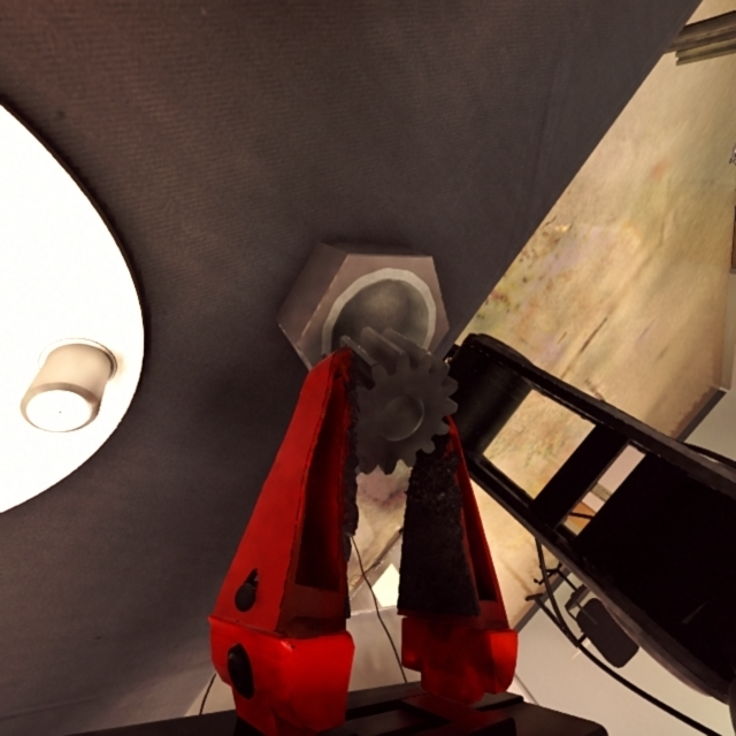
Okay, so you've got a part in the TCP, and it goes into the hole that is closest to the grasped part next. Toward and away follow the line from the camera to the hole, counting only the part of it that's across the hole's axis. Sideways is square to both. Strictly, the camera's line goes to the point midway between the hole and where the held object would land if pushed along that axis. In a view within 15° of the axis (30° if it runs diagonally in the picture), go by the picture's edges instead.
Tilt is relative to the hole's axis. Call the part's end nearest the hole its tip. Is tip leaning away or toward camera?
away
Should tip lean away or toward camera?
toward
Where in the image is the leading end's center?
(367, 382)
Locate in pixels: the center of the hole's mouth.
(383, 335)
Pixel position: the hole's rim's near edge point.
(347, 301)
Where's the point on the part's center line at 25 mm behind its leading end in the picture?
(401, 418)
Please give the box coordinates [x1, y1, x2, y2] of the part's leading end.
[310, 326, 417, 432]
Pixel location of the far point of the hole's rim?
(412, 363)
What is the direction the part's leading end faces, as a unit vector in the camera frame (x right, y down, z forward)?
[-0.41, -0.39, 0.83]
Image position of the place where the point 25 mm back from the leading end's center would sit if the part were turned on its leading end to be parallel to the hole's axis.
(406, 421)
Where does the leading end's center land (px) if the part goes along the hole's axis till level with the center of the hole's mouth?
(355, 370)
